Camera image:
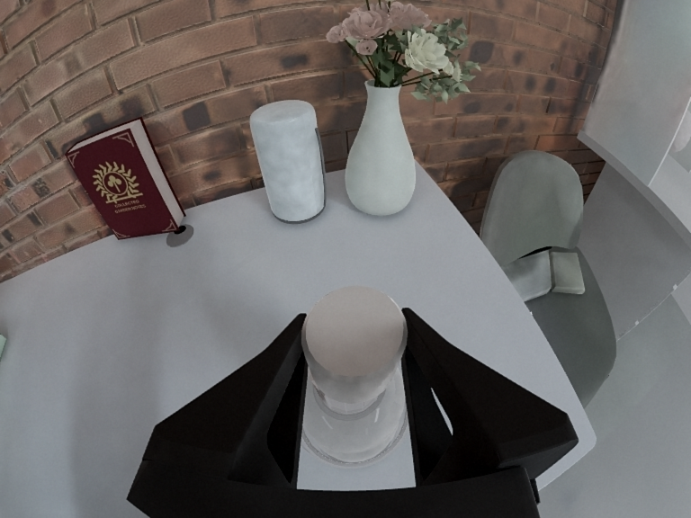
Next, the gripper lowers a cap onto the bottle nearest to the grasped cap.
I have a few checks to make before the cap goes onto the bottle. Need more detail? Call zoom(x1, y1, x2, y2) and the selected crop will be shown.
zoom(270, 270, 450, 450)
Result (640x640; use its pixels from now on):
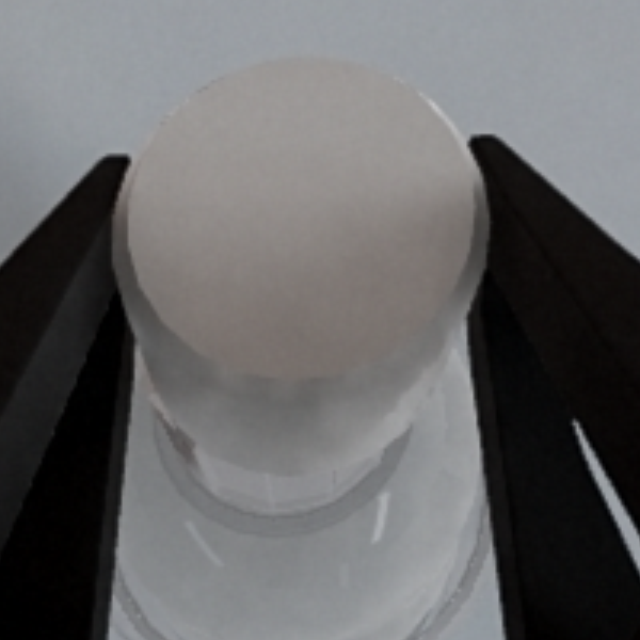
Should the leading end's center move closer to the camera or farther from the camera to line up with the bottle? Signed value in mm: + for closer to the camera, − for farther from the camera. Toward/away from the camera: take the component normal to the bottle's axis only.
1.7
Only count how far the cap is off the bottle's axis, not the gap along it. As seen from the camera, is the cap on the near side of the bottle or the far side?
far
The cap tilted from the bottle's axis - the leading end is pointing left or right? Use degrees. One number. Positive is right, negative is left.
-1
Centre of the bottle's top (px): [275, 341]
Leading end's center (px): [299, 319]
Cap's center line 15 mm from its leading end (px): [299, 269]
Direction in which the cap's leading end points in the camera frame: [0.02, 0.64, 0.77]
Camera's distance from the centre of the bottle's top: 12.6 cm
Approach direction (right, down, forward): [0.04, 0.64, 0.77]
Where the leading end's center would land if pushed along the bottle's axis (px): [299, 326]
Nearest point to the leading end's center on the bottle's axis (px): [274, 334]
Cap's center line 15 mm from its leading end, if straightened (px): [296, 269]
